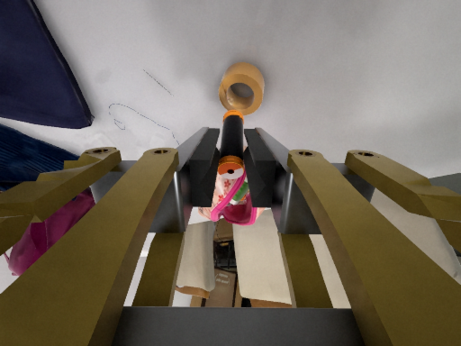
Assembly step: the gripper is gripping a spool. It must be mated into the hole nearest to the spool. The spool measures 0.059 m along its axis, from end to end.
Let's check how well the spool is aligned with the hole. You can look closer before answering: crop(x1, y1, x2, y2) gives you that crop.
crop(160, 40, 320, 200)
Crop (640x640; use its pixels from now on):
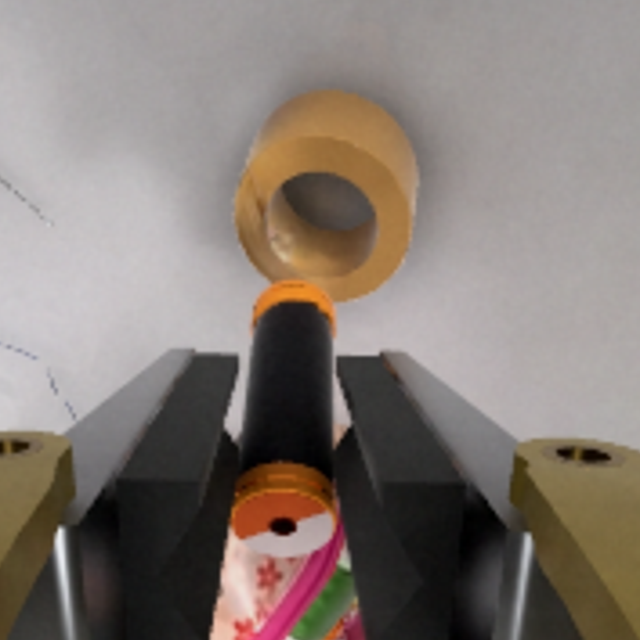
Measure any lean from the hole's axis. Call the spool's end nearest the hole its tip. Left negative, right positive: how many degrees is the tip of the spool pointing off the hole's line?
-6°
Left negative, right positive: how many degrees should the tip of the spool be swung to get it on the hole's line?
6°
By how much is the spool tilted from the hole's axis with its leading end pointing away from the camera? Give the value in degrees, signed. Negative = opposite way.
6
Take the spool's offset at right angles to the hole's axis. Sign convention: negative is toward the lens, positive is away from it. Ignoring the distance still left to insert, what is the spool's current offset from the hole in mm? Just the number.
-3
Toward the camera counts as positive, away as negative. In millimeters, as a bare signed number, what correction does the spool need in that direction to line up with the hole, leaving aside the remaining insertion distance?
-3
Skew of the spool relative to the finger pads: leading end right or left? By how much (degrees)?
right, 2°
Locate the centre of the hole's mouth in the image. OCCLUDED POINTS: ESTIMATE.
(321, 227)
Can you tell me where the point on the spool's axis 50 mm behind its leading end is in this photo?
(284, 488)
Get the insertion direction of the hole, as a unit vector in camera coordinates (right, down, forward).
[0.17, -0.82, 0.55]
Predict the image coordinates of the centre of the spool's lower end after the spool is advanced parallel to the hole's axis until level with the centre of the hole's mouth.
(318, 216)
